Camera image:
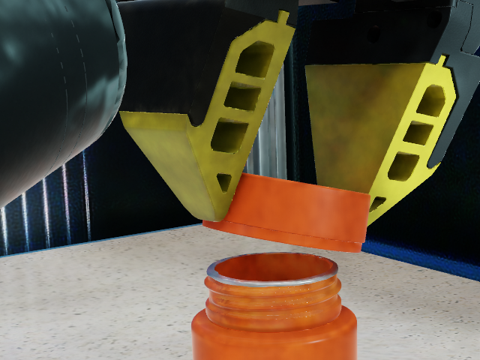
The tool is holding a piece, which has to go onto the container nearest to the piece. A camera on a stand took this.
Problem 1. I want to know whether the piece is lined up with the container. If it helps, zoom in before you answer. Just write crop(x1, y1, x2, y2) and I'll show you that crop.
crop(200, 70, 460, 330)
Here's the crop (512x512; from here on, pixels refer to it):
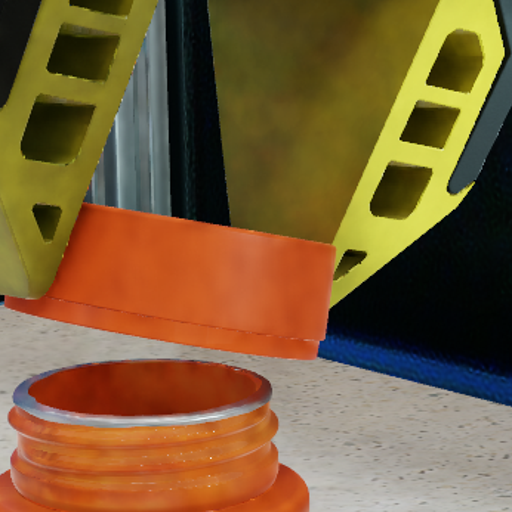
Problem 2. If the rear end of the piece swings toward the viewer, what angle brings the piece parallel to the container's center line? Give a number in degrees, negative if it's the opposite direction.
9
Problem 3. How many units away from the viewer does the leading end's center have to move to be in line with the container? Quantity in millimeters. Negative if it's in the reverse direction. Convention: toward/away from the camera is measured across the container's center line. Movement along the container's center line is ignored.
0.6
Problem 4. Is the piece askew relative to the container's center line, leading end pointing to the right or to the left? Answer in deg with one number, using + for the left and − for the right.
11
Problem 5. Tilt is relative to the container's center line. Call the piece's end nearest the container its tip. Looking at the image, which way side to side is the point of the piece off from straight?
Left
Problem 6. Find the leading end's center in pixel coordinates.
(159, 332)
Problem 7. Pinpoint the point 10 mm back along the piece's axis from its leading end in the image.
(169, 269)
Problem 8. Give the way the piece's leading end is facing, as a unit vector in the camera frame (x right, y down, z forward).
[-0.17, 0.99, 0.00]
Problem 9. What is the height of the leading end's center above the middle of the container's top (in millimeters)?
8.9
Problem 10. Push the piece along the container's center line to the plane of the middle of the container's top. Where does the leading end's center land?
(160, 387)
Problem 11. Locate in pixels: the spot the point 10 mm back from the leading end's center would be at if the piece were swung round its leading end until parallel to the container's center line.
(157, 270)
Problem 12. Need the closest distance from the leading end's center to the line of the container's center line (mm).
3.0
